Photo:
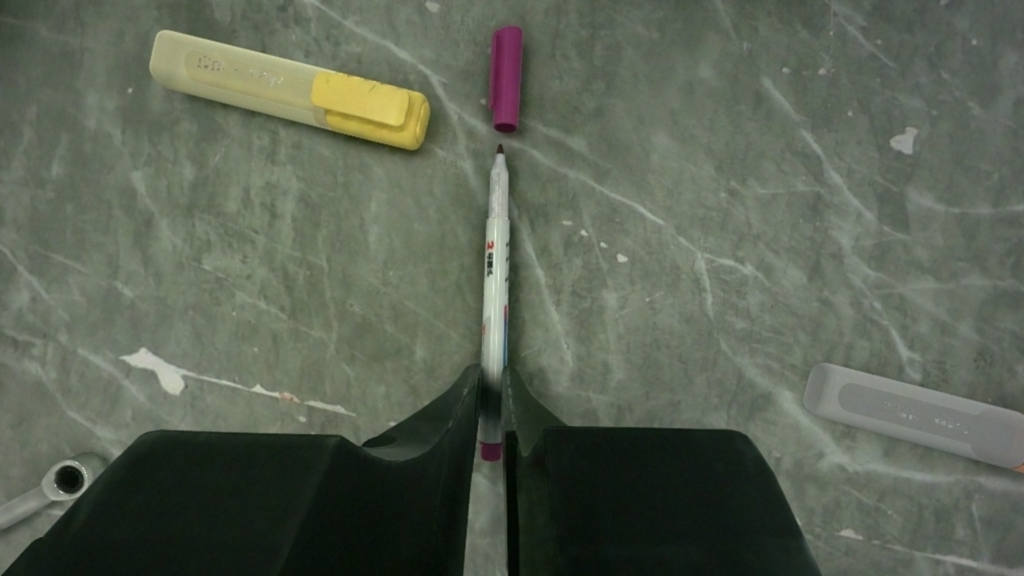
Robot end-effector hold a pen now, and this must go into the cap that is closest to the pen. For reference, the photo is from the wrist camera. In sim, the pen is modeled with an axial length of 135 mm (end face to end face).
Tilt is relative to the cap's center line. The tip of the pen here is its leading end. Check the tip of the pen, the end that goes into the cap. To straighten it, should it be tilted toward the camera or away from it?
Toward the camera
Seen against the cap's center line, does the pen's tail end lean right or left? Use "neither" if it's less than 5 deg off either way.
neither
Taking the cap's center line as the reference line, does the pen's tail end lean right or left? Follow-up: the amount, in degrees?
1 deg right
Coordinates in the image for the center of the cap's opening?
(505, 128)
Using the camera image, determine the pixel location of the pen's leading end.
(500, 143)
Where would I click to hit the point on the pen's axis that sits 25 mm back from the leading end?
(498, 198)
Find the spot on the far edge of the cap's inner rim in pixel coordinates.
(505, 132)
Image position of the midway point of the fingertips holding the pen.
(493, 361)
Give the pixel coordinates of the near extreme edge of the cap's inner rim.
(505, 123)
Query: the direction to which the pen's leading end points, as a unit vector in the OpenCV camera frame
[0.02, -1.00, 0.09]
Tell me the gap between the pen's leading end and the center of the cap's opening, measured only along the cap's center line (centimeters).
0.63
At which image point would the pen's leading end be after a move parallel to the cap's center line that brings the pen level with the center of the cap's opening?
(500, 129)
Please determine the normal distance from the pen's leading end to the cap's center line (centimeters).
0.28
